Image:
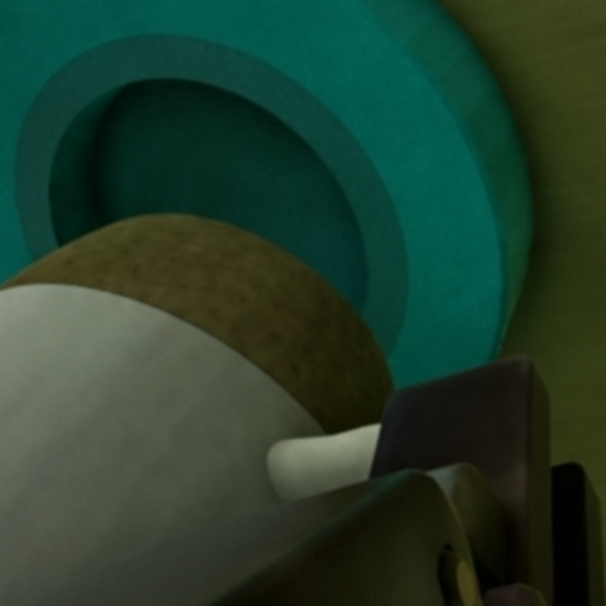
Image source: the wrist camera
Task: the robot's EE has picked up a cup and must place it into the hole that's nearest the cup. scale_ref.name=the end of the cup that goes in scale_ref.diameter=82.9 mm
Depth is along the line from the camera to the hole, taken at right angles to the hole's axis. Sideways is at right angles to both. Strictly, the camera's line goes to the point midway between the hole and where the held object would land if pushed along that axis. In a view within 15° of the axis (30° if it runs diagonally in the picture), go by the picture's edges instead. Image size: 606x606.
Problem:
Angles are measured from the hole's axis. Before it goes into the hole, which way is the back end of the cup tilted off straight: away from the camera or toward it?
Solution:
The back end is tilted 7.1° away from the camera.
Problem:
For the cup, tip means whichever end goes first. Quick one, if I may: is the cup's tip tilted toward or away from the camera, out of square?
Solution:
Toward
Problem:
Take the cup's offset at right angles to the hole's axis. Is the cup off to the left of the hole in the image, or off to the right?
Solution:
It's off to the right.
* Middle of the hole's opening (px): (202, 247)
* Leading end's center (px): (231, 357)
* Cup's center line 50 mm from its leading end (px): (87, 560)
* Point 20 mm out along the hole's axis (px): (156, 289)
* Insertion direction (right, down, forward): [0.28, -0.42, 0.87]
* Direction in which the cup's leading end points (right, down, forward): [0.30, -0.53, 0.79]
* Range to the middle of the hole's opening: 22.0 cm
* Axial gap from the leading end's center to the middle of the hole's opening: 0.0276 m
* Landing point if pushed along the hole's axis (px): (286, 291)
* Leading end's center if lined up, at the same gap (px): (136, 307)
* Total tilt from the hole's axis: 8.1°
